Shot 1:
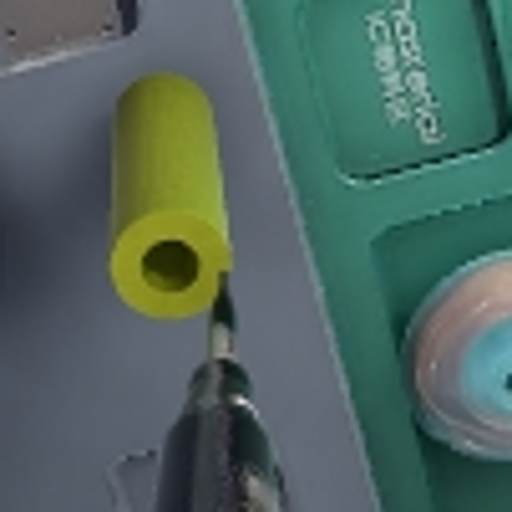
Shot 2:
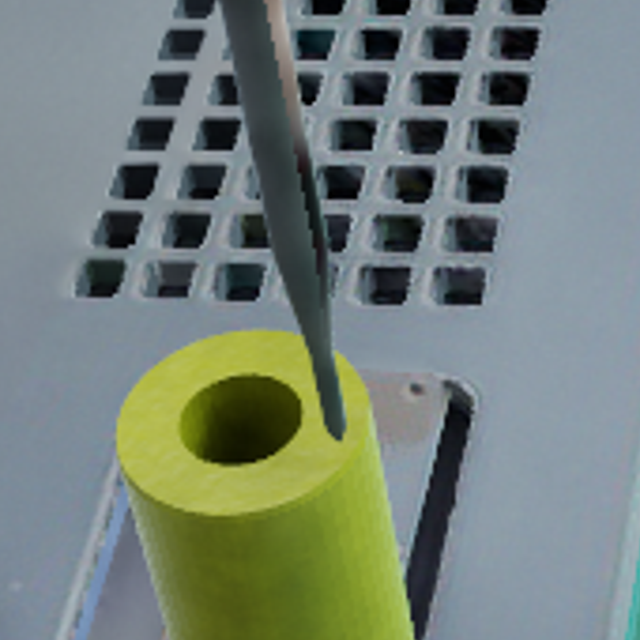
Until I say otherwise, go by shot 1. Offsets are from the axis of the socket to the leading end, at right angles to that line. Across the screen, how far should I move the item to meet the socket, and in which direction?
7.2 mm to the left

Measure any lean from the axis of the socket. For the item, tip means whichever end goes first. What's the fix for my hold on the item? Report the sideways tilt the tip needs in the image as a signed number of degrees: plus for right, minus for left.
-4°

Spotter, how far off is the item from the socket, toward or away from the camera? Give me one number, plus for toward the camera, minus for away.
-0.8 mm

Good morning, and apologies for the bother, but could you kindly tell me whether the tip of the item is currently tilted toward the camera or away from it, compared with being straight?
Away

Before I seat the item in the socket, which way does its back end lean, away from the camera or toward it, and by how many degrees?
Toward the camera, by 6 degrees.
